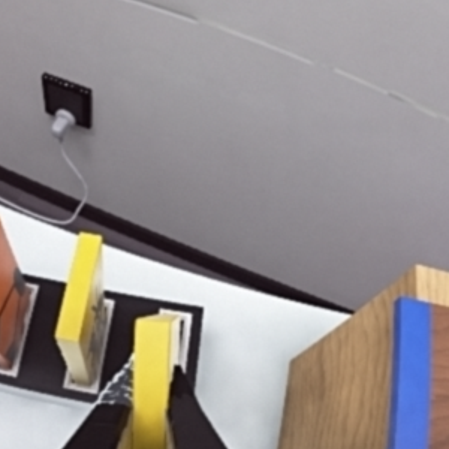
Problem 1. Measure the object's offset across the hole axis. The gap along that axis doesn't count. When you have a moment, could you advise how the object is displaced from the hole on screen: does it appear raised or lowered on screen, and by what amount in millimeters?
Lowered, 4 mm
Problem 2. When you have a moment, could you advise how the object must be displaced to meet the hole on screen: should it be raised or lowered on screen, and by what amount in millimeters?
Raised, 4 mm
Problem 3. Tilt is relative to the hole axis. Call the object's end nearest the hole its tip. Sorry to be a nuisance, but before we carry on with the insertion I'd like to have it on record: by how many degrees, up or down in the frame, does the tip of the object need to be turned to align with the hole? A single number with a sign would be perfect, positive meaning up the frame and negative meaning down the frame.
-20°
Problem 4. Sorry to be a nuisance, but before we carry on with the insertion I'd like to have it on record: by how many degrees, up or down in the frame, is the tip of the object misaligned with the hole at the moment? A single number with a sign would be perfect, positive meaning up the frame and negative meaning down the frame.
+20°
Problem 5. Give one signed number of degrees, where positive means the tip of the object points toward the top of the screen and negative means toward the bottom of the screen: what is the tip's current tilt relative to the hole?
20
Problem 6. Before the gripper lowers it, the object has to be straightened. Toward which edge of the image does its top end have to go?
Right
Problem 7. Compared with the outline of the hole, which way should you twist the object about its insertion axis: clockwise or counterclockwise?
Twist it clockwise.
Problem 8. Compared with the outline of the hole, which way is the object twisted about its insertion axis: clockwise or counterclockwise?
It's twisted counterclockwise.
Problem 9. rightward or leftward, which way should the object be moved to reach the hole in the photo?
rightward
